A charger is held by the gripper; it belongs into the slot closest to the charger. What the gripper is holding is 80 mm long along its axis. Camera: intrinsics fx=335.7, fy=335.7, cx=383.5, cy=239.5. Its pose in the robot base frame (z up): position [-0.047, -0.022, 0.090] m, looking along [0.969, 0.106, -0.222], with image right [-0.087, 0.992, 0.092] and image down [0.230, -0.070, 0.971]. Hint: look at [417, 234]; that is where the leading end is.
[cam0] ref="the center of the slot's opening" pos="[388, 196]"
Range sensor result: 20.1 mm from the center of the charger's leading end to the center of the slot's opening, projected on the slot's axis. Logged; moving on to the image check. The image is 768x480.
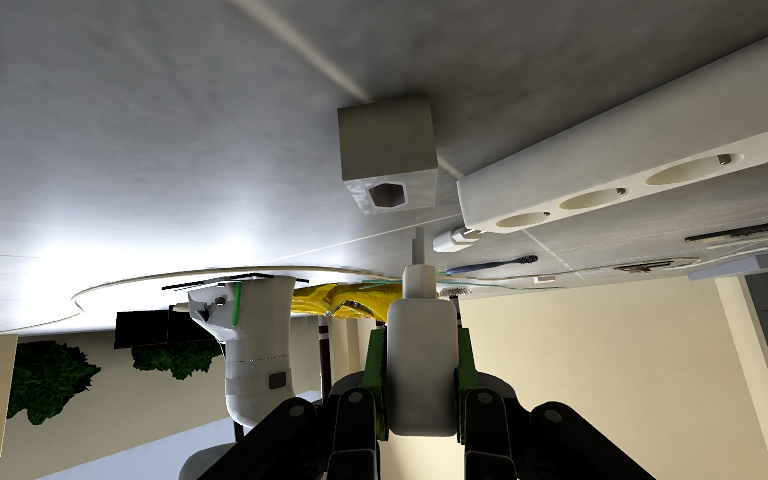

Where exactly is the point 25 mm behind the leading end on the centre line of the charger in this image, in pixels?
[418, 287]
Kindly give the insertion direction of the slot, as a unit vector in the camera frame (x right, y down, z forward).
[-0.09, -0.97, 0.22]
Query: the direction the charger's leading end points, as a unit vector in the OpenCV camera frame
[0.02, -0.96, 0.28]
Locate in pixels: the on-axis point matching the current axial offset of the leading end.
[392, 236]
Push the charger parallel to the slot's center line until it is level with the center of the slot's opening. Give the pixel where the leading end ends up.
[412, 193]
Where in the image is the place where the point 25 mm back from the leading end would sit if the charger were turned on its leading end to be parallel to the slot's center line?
[424, 287]
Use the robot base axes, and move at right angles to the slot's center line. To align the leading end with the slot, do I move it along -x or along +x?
+x
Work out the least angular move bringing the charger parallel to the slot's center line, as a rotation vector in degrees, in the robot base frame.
[-7, 3, 0]
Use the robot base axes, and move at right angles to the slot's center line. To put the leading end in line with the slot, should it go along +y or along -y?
-y
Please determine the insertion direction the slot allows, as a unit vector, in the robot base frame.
[0.00, 0.00, -1.00]
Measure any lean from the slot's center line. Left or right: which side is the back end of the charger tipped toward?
Left
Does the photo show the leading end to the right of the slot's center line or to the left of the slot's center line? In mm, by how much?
12.1 mm right
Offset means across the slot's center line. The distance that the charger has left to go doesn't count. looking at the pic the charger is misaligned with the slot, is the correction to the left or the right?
to the left
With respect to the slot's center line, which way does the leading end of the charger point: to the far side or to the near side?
far side
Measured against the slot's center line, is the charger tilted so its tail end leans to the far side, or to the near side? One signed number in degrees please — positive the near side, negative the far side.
4
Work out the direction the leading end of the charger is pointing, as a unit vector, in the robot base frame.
[0.04, 0.11, -0.99]
